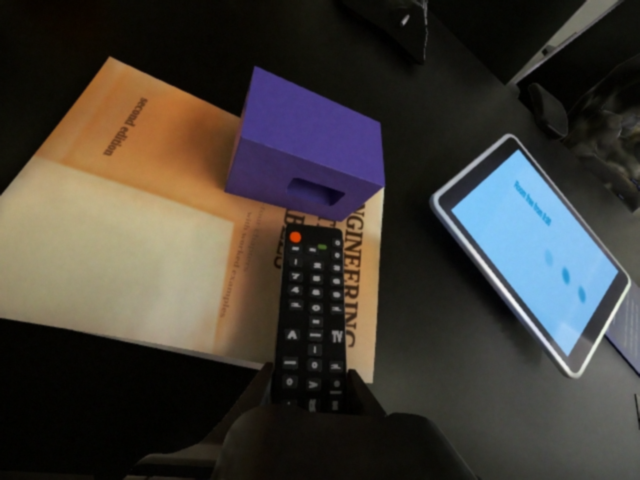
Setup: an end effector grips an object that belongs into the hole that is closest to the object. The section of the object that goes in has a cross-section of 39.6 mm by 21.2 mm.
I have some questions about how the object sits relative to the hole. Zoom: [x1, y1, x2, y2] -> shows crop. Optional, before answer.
[120, 80, 460, 420]
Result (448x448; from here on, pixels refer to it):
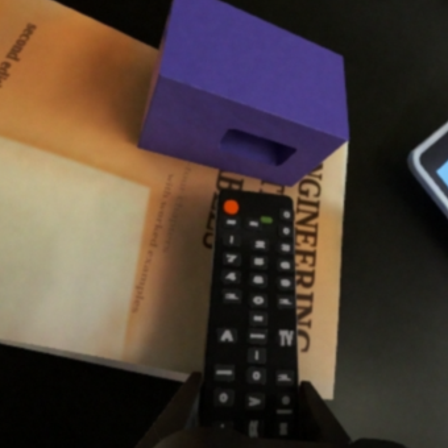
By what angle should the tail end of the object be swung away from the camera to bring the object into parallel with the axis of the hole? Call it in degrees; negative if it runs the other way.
-4
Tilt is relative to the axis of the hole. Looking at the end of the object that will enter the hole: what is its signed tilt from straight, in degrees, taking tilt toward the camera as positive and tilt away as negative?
4°
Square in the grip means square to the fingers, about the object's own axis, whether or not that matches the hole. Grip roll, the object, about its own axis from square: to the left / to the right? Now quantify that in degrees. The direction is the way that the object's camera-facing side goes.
Right, 7°
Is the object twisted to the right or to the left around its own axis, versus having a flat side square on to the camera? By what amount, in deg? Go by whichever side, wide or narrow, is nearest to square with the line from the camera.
Right, 12°
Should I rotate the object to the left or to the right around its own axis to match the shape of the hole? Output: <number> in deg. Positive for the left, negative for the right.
-12
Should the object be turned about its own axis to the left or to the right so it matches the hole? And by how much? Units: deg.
Right, 12°
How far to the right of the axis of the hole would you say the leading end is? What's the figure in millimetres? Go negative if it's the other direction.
-0.2
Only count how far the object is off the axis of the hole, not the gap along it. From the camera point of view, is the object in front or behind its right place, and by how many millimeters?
Behind, 3.2 mm
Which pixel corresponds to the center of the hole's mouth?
[256, 148]
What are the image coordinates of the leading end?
[253, 197]
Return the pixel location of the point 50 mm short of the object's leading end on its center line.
[250, 294]
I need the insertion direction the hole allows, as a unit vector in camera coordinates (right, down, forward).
[0.03, -0.91, 0.42]
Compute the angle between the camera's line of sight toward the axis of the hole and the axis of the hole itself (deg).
56°
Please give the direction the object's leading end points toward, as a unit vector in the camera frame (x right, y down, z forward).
[0.02, -0.94, 0.35]
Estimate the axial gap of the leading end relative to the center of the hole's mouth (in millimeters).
28.6 mm
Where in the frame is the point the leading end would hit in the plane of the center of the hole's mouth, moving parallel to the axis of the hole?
[256, 152]
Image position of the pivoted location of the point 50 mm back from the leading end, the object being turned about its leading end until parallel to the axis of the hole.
[249, 293]
